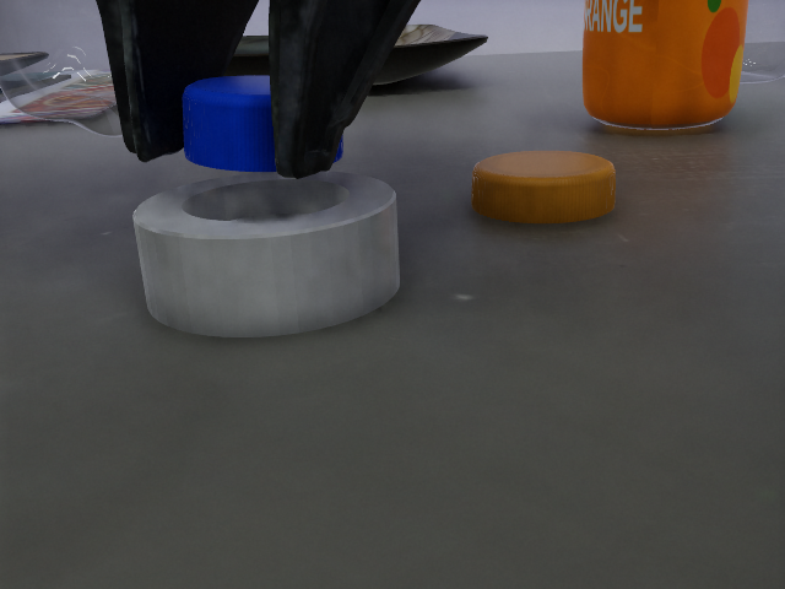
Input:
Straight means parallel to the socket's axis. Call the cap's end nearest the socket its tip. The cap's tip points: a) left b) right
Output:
a
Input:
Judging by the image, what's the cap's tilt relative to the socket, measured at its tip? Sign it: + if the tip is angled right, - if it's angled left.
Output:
-4°
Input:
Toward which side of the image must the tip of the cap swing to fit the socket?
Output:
Right
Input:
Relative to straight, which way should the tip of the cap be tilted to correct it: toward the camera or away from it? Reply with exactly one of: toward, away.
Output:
toward
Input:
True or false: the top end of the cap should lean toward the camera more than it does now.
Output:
False
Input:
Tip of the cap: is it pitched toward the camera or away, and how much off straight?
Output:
Away, 2°
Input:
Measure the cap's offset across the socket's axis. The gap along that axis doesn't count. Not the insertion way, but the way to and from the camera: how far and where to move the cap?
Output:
5 mm farther from the camera
